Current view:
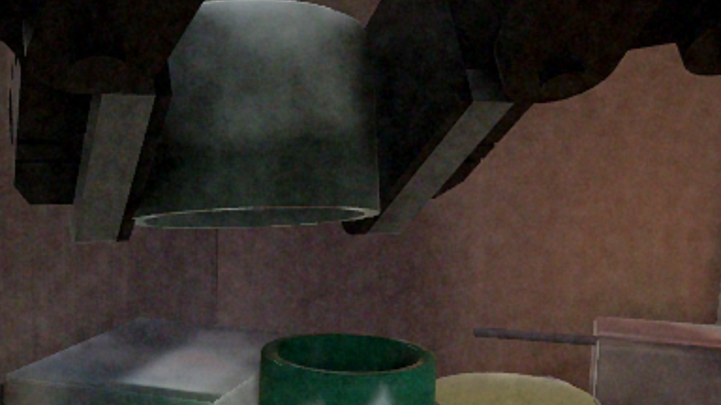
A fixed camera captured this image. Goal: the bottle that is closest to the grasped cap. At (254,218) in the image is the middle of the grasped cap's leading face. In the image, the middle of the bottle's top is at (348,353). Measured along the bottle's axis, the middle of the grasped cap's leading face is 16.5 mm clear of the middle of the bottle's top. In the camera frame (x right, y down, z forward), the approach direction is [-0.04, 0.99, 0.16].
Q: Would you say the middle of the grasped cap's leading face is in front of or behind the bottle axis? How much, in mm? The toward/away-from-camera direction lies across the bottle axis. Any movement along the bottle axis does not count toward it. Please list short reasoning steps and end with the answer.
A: Leading end at (254,218), bottle at (348,353)
Gap along the axis ≈ 16.5 mm
Pushed straight on, it lands at (251,347)
Its miss has a component of 2.3 px away from the viewer
Scale that way ≈ 1.97 px/mm
Offset = 2.3 / 1.97 = 1.2 mm
Answer: behind, 1.2 mm
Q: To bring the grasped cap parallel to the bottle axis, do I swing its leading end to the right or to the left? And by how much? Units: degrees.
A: left, 4 degrees
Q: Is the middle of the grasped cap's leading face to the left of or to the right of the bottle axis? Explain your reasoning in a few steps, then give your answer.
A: Leading end at (254,218), bottle at (348,353)
Gap along the axis ≈ 16.5 mm
Pushed straight on, it lands at (251,347)
Its miss has a component of 96.9 px to the left
Scale that way ≈ 7.95 px/mm
Offset = 96.9 / 7.95 = 12.2 mm
Answer: left
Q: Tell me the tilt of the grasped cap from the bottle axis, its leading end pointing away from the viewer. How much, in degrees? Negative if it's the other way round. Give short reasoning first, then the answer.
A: If it were straight, the grasped cap would be seen about 83° from end-on
It's seen about 95° from end-on
Its upper end leans 95 - 83 = 12° away from the viewer, so its leading end points toward the viewer
Answer: -12
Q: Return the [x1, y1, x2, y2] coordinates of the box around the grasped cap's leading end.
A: [127, 206, 379, 228]
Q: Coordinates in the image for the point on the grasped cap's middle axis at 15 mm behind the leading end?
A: (250,98)
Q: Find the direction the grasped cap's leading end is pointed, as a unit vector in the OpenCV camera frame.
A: [0.04, 1.00, -0.04]
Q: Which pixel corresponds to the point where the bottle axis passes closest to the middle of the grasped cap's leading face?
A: (353,223)
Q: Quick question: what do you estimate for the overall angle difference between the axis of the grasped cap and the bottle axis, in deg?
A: 12 degrees
